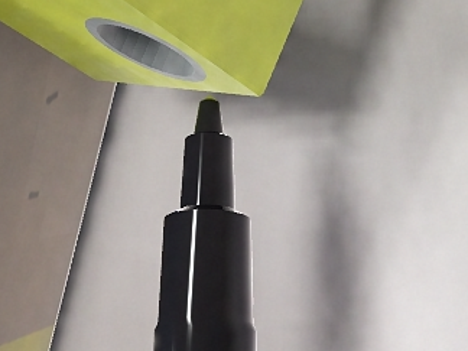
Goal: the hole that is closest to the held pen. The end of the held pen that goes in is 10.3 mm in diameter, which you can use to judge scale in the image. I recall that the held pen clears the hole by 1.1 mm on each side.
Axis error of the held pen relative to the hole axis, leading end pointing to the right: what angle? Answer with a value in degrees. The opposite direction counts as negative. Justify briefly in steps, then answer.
Leading end at (209, 95)
20 mm back along its center line: (206, 262)
If it were straight, that would be at (142, 251)
The difference has a component of 61.1 px to the right
At about 8.72 px/mm, that's 61.1 / 8.72 = 7.0 mm
Its back end leans asin(7.0 / 20) = 20° that way, so its leading end points to the left
Answer: -20
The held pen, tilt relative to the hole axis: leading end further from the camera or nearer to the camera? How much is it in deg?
Further, 9°
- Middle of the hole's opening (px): (145, 51)
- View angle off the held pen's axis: 69°
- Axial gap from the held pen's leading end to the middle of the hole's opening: 2.0 mm
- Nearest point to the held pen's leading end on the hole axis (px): (139, 66)
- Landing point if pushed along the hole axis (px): (216, 79)
